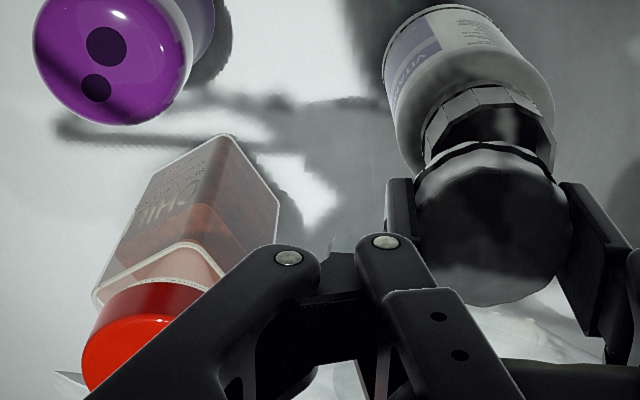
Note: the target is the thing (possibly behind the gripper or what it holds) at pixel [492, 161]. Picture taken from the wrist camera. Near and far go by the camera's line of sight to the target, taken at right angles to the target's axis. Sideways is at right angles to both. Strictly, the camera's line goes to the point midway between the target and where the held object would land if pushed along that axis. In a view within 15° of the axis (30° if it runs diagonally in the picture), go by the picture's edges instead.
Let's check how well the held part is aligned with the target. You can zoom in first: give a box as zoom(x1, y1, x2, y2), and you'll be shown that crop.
zoom(300, 40, 620, 360)
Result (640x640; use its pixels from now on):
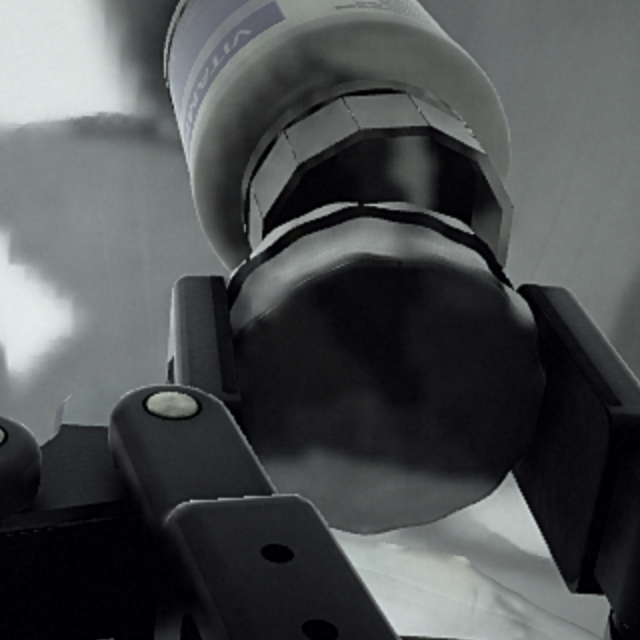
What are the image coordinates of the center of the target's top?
[385, 243]
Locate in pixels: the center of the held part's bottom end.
[361, 345]
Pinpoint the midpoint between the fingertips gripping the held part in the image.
[357, 342]
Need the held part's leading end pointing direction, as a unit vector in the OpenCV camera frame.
[0.06, -0.43, 0.90]
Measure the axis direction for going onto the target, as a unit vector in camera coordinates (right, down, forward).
[0.01, -0.50, 0.87]
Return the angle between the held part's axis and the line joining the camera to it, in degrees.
28
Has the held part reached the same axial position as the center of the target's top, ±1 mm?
no
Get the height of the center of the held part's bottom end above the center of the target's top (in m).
0.0121
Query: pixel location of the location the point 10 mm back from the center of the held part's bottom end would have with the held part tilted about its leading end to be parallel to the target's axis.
[379, 387]
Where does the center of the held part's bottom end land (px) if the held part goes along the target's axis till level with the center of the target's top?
[343, 300]
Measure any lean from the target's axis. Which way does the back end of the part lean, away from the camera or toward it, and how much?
Toward the camera, 5 degrees.
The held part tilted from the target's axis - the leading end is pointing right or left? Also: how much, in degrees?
1° right
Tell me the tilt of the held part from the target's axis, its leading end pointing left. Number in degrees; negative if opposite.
-1
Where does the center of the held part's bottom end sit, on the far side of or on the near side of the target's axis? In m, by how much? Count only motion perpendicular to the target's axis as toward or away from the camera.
0.0055 m to the far side
